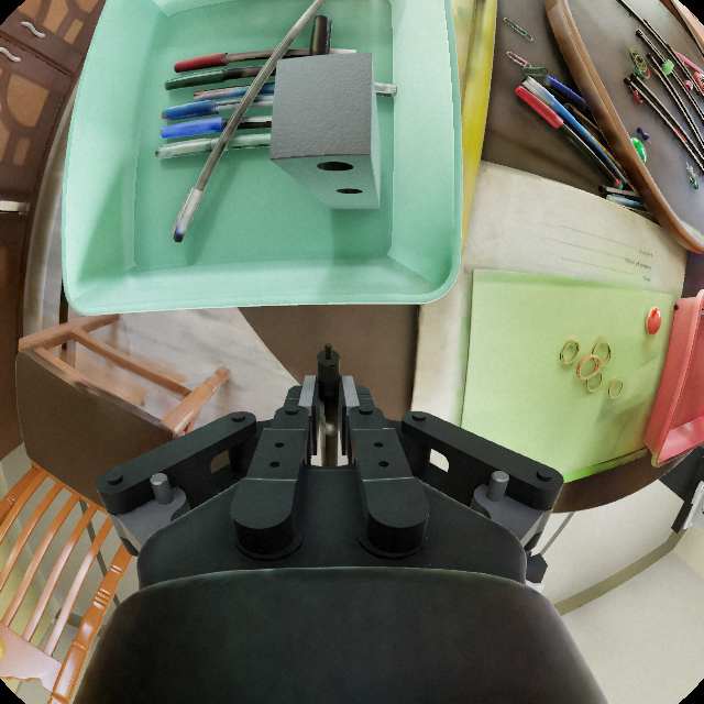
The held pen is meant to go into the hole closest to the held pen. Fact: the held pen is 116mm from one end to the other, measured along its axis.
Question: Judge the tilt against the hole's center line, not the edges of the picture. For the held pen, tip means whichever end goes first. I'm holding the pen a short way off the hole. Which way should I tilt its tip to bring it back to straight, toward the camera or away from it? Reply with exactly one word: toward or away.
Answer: away

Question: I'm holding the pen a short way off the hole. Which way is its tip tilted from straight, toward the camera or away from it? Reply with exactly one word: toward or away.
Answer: toward

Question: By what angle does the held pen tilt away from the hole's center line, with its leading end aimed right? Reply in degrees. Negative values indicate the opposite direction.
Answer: 0

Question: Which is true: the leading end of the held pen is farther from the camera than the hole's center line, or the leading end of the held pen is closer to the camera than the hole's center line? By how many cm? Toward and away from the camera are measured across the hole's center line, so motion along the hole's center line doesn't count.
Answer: 0.4 cm farther

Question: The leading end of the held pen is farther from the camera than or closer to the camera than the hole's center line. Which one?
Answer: Farther

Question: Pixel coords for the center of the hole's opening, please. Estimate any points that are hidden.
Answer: [335, 166]

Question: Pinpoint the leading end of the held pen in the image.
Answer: [328, 344]

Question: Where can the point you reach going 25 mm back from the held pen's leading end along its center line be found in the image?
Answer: [328, 385]

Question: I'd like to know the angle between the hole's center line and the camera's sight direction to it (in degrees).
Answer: 74

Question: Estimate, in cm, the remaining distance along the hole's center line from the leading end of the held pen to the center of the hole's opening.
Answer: 6.8 cm

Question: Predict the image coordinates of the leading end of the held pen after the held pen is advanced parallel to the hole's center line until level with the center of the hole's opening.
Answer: [330, 169]

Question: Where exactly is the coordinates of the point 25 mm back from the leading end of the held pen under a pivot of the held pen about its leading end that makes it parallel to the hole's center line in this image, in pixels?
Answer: [328, 401]

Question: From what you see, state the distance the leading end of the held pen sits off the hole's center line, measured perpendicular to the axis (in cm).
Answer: 0.5
